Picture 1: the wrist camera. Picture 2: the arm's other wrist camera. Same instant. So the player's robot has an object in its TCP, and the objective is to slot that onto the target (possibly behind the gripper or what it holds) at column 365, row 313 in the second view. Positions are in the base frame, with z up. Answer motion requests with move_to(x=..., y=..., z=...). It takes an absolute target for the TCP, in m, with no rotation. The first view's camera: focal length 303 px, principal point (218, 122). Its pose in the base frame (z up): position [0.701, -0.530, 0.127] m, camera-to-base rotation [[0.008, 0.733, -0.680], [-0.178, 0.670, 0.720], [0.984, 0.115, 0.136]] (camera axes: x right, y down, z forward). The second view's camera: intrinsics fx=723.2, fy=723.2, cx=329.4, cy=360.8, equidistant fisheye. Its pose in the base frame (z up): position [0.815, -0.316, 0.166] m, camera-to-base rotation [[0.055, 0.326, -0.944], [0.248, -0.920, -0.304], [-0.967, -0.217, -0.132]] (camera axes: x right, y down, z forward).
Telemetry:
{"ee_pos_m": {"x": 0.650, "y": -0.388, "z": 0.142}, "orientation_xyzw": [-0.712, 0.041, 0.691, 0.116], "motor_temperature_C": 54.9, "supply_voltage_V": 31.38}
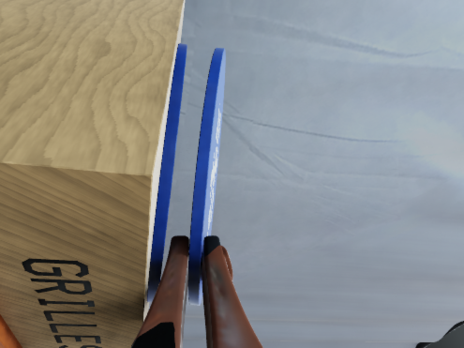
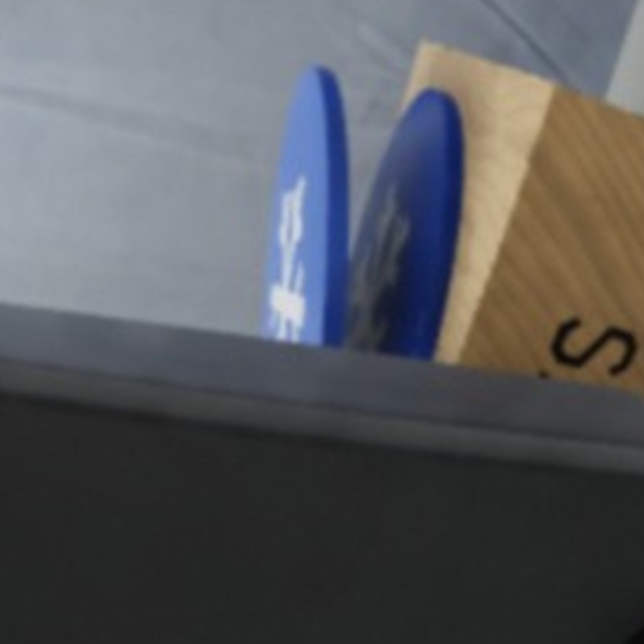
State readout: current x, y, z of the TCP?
{"x": 0.650, "y": -0.388, "z": 0.142}
